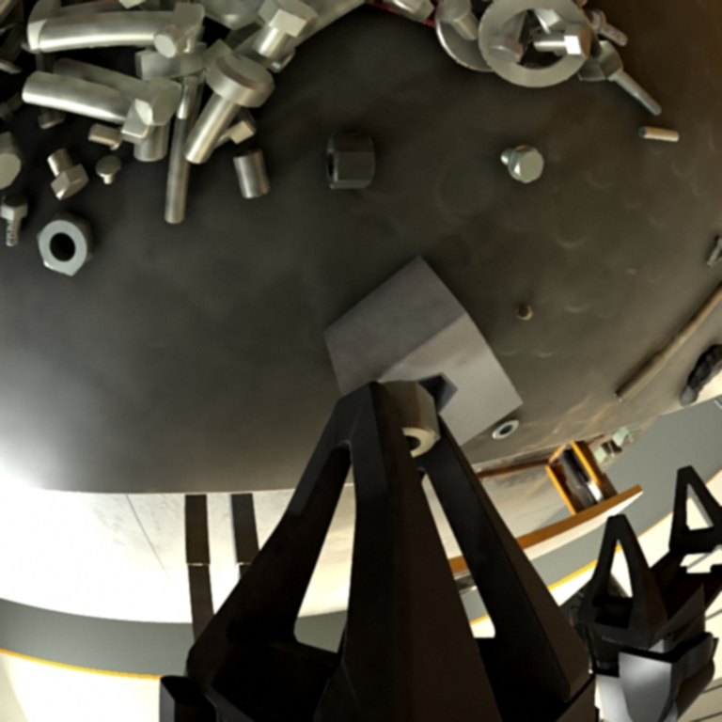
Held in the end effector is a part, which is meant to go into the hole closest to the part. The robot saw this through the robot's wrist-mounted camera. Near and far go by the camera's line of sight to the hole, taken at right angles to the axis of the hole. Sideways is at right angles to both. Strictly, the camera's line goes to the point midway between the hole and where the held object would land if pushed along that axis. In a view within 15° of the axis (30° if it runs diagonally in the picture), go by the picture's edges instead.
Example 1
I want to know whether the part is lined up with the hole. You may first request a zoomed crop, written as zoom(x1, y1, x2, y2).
zoom(200, 230, 490, 520)
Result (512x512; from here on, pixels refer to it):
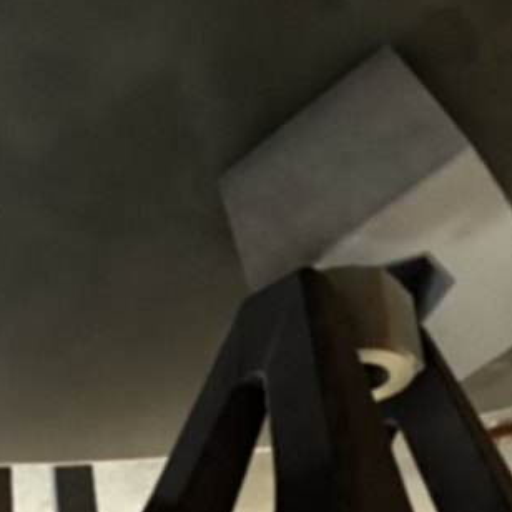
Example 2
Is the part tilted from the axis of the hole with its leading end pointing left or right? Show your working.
Leading end at (344, 299)
10 mm back along its center line: (351, 358)
If it were straight, that would be at (367, 352)
The difference has a component of 17.4 px left
At about 7.26 px/mm, that's 17.4 / 7.26 = 2.4 mm
Its tail end leans asin(2.4 / 10) = 14° that way, so its leading end points right
Final answer: right
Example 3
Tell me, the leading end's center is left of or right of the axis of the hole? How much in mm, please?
left, 6.8 mm
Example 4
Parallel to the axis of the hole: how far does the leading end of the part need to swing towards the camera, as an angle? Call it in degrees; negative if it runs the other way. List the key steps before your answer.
Leading end at (344, 299)
10 mm back along its center line: (351, 358)
If it were straight, that would be at (367, 352)
The difference has a component of 0.9 px farther from the camera
At about 3.8 px/mm, that's 0.9 / 3.8 = 0.2 mm
Its tail end leans asin(0.2 / 10) = 1° that way, so its leading end points closer to the camera
Final answer: -1
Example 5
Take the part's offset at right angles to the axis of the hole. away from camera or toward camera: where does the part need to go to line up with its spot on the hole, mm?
away from camera, 15.7 mm
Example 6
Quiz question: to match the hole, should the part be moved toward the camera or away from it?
Away from it
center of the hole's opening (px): (392, 301)
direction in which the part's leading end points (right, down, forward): [-0.04, -0.76, 0.64]
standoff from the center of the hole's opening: 7.0 mm
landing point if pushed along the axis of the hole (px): (330, 265)
